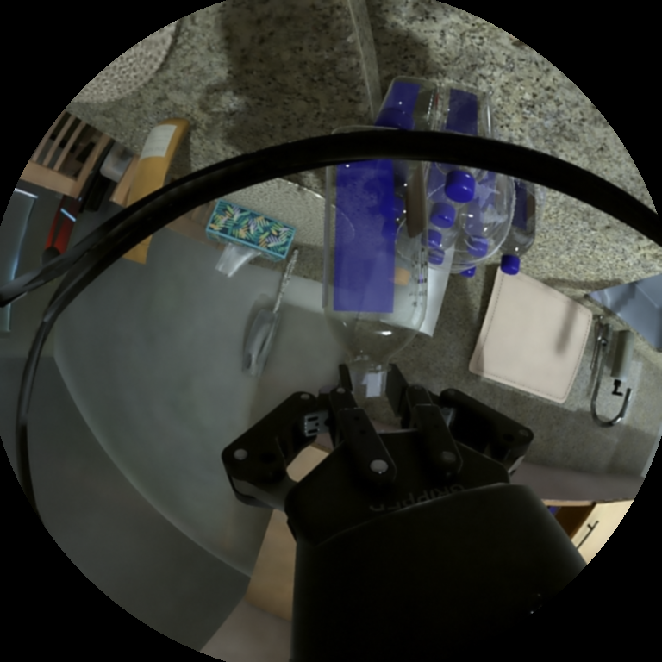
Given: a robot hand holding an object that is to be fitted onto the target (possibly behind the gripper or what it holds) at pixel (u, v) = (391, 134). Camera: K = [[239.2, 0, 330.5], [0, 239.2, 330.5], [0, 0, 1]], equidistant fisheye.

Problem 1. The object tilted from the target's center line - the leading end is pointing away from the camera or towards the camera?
Towards
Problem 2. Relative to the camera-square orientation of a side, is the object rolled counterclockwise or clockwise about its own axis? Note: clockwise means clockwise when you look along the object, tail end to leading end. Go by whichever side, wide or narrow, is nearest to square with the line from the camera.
Clockwise
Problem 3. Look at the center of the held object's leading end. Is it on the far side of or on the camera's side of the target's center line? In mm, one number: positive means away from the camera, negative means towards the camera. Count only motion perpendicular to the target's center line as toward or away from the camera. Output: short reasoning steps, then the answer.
Leading end at (371, 146), target at (391, 134)
Gap along the axis ≈ 19.6 mm
Pushed straight on, it lands at (377, 130)
Its miss has a component of 0.4 px away from the camera
Scale that way ≈ 0.84 px/mm
Offset = 0.4 / 0.84 = 0.5 mm
Answer: 0.5
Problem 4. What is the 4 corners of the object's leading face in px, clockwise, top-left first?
(334, 123), (415, 130), (399, 166), (337, 162)
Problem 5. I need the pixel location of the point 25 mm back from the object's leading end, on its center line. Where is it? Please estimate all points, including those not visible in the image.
(372, 173)
